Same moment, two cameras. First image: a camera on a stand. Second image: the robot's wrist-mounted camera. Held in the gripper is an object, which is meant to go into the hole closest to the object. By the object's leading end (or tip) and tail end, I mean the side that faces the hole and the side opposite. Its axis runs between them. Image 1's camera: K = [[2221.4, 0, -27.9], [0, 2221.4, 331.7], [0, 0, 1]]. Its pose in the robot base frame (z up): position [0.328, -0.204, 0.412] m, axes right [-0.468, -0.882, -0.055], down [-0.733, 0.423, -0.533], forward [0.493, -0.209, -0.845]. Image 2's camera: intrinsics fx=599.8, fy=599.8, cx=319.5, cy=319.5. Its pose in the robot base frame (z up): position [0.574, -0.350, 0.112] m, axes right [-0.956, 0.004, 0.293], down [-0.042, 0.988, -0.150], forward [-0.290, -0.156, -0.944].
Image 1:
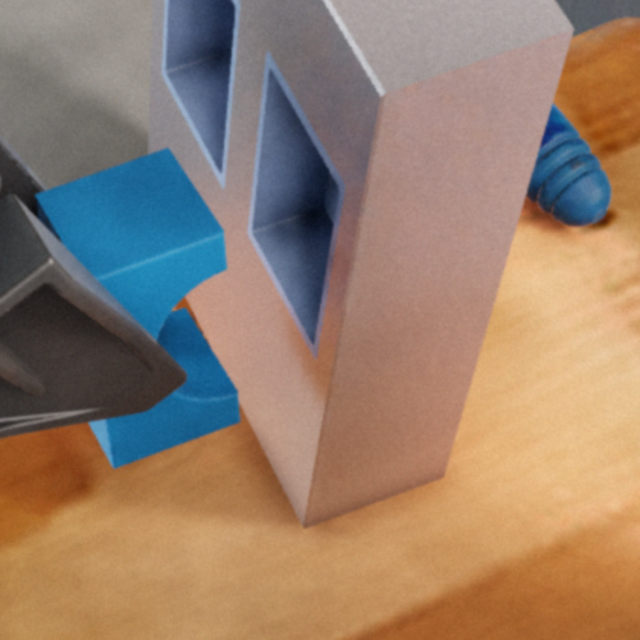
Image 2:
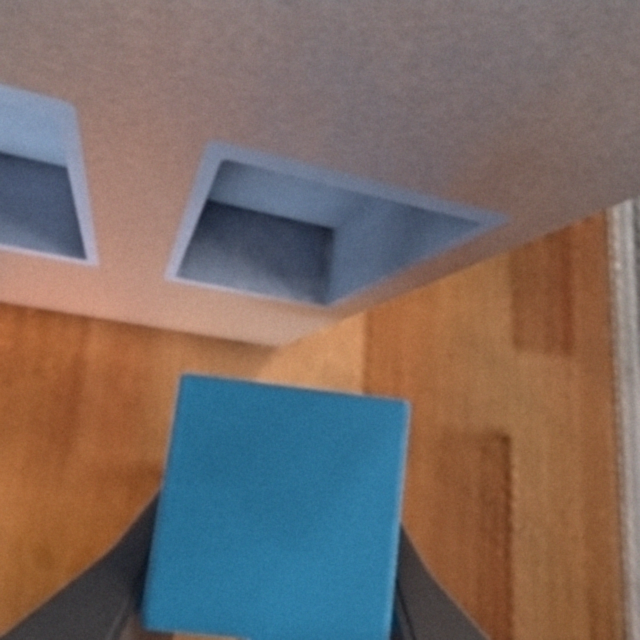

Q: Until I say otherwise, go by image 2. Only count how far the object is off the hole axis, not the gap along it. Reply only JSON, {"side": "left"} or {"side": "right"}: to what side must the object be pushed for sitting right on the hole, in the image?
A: {"side": "left"}
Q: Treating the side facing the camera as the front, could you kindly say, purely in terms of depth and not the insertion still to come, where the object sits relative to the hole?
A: Behind it
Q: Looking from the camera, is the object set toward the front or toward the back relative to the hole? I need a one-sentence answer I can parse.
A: It is set toward the back.
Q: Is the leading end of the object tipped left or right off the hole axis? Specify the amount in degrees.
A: 0°
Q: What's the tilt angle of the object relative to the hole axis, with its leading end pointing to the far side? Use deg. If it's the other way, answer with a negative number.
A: -1
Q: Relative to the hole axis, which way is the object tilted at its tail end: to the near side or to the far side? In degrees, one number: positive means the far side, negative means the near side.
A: +1
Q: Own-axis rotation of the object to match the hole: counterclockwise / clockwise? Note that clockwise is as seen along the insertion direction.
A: clockwise
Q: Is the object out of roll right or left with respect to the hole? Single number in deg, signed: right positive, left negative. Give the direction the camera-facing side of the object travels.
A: -14
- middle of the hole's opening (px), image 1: (292, 211)
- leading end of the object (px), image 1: (205, 287)
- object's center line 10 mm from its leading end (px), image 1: (162, 303)
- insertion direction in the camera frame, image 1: [0.93, -0.33, 0.14]
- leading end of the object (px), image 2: (290, 396)
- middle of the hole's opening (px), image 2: (291, 256)
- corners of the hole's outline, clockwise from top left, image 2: (221, 157), (483, 223), (326, 305), (174, 277)
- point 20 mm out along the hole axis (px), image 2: (275, 376)
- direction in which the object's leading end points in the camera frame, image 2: [0.12, -0.98, 0.18]
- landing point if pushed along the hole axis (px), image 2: (306, 275)
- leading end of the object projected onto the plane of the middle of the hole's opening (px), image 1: (299, 254)
